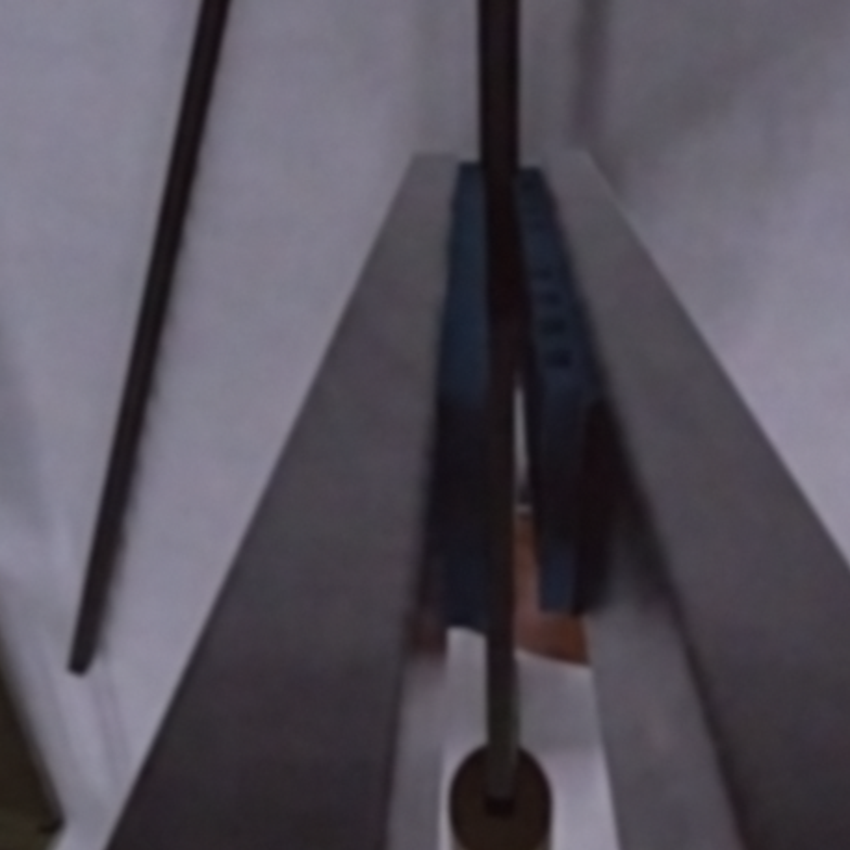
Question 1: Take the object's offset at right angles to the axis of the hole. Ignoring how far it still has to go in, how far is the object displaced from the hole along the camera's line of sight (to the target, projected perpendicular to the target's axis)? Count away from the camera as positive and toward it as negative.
+2 mm
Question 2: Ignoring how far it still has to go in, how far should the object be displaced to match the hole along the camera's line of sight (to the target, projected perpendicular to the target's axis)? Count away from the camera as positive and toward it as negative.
-2 mm
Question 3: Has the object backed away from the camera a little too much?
Yes
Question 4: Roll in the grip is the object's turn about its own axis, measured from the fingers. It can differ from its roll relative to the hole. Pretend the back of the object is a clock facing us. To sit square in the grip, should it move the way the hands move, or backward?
It should move backward, 9°.
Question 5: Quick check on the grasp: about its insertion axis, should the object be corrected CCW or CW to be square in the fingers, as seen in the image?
CCW
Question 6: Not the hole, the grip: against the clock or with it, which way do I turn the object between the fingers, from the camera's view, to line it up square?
against
